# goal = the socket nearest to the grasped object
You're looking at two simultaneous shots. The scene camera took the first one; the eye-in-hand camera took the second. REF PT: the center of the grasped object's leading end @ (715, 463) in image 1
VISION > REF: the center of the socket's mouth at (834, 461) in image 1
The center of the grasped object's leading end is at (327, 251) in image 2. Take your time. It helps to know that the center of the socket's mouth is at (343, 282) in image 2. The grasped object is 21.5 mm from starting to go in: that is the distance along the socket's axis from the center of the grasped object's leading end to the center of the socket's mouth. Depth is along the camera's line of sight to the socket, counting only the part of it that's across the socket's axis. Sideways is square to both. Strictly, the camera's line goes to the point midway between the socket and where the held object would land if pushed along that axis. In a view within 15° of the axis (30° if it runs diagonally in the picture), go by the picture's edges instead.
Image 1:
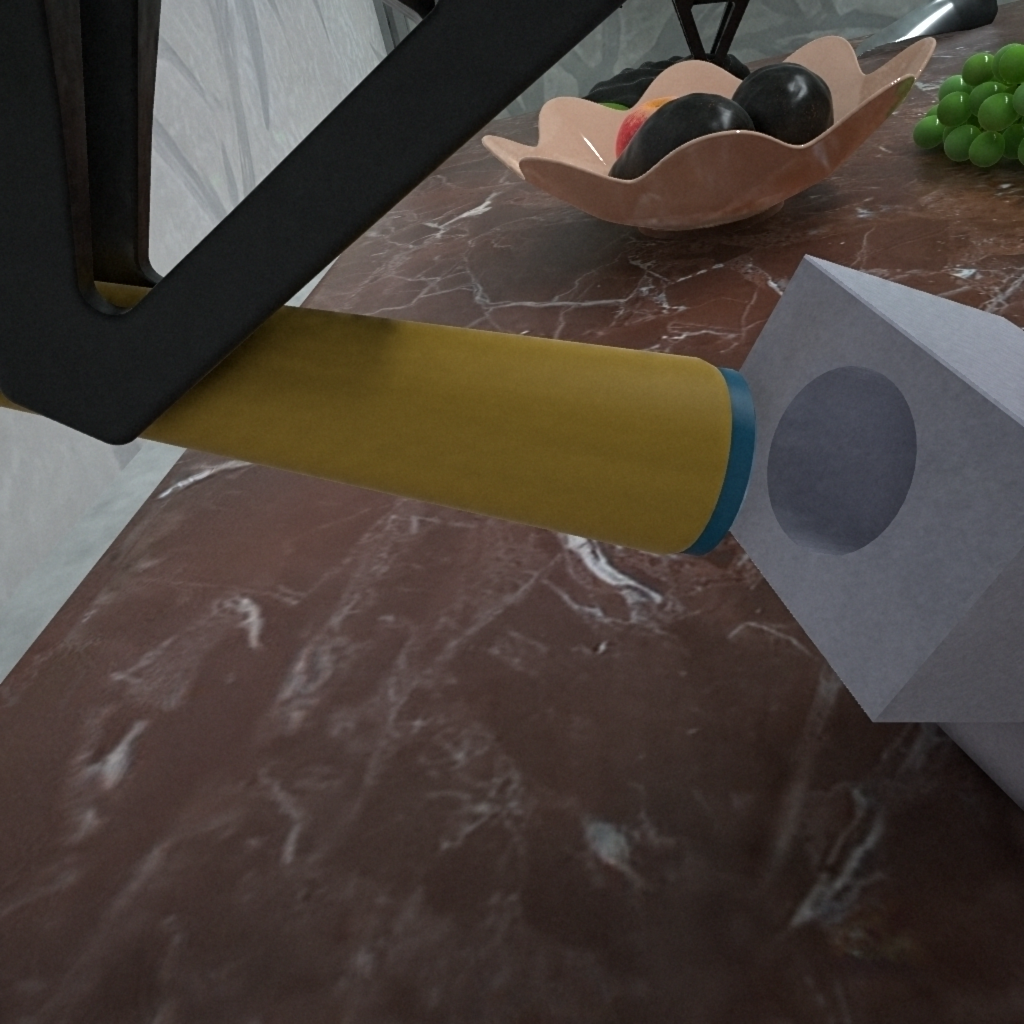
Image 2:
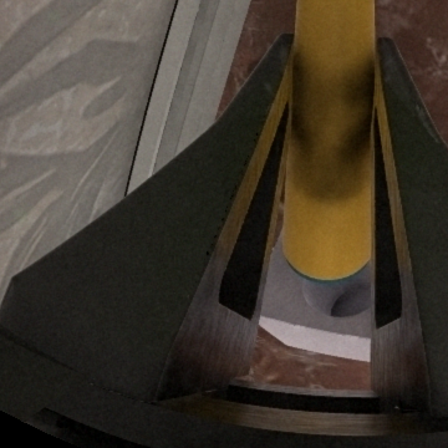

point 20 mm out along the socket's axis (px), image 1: (731, 442)
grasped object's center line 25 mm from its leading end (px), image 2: (329, 212)
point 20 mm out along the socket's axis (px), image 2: (328, 262)
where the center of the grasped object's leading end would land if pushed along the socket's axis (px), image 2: (343, 274)
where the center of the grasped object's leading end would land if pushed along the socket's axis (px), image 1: (827, 482)

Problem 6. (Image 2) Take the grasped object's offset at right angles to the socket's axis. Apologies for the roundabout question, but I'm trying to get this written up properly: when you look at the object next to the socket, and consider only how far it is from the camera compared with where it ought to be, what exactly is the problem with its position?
It's too far from the camera

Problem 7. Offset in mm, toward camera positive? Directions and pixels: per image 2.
-3.1 mm

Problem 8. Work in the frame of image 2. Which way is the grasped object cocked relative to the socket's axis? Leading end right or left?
left

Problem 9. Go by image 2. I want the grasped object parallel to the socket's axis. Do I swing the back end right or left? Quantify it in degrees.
15° left
